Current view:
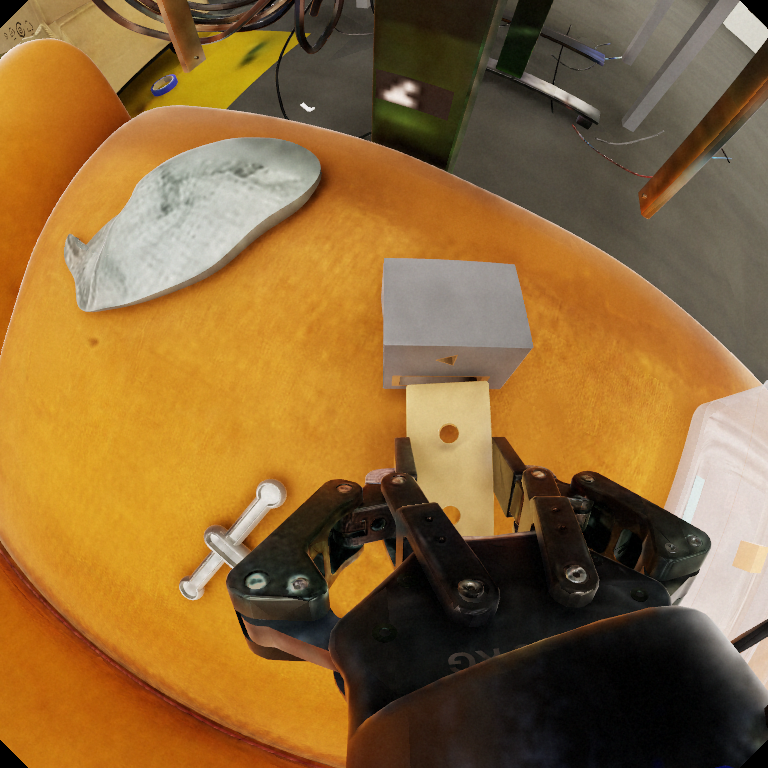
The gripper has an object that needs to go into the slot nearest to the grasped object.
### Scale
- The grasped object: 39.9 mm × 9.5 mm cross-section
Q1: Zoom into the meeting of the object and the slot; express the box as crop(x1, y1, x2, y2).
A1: crop(350, 350, 570, 570)
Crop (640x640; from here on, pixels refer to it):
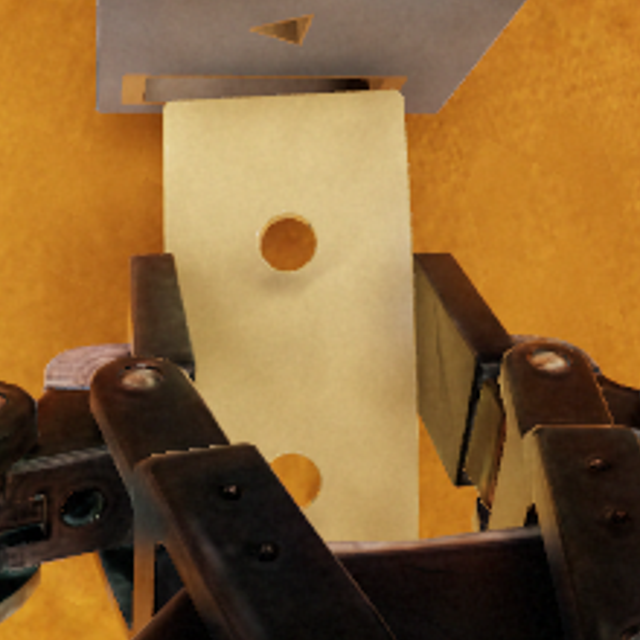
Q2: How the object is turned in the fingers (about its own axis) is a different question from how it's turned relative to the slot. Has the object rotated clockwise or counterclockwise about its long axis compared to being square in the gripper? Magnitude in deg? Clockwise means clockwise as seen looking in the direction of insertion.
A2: counterclockwise, 12 deg
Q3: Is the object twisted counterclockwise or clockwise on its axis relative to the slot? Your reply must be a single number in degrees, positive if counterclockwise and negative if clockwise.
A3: 12
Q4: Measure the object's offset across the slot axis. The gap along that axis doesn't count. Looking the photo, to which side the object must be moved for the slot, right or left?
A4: Left
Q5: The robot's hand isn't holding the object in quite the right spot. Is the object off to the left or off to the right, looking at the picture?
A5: It's off to the right.
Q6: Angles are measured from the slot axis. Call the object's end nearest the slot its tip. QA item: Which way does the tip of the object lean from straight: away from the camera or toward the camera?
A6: The tip leans 6° toward the camera.
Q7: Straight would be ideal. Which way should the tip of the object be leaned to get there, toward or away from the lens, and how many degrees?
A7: Away from the lens, 6°
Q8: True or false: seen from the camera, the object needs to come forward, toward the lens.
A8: False
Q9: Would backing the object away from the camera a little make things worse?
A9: No
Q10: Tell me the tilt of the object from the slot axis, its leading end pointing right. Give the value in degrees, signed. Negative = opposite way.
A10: 1
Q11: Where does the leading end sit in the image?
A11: (283, 102)
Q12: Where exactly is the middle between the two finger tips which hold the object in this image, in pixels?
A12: (284, 310)
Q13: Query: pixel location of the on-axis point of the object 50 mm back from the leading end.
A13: (291, 402)
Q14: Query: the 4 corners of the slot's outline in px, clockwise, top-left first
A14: (145, 76), (385, 79), (370, 103), (142, 101)
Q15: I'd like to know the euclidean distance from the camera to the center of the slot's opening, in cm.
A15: 18.2 cm
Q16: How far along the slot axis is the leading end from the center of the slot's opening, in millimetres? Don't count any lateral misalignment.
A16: 3.6 mm
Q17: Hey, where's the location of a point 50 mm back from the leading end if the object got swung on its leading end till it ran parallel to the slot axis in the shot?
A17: (298, 400)
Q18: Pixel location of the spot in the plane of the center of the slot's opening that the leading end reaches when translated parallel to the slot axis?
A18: (282, 82)
